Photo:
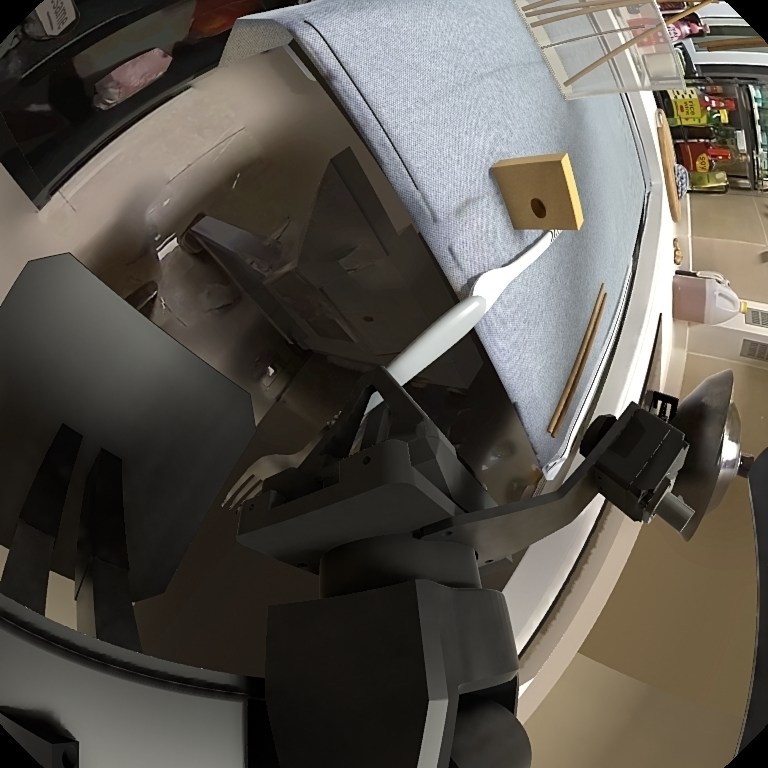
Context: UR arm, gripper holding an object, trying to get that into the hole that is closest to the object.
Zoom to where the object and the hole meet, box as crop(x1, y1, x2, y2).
crop(370, 120, 620, 370)
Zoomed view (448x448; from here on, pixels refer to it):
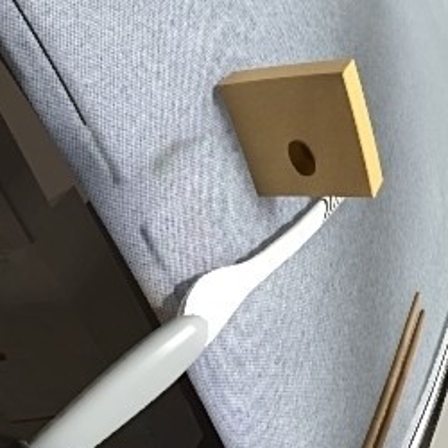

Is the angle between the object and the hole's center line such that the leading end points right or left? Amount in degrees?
14° right

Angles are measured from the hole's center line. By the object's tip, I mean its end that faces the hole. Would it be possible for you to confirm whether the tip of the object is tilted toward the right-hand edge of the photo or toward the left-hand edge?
It is tilted toward the right-hand edge.

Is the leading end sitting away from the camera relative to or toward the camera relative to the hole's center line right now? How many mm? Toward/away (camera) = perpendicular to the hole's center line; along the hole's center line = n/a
2.4 mm away

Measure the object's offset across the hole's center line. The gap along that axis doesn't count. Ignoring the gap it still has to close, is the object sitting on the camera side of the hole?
No

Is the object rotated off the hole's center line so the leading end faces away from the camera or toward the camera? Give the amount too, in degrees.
20° toward

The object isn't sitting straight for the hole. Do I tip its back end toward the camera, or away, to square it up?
Toward
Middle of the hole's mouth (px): [301, 158]
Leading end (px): [206, 320]
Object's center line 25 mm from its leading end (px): [146, 371]
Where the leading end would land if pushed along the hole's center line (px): [308, 168]
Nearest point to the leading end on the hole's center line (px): [197, 308]
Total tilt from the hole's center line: 25°
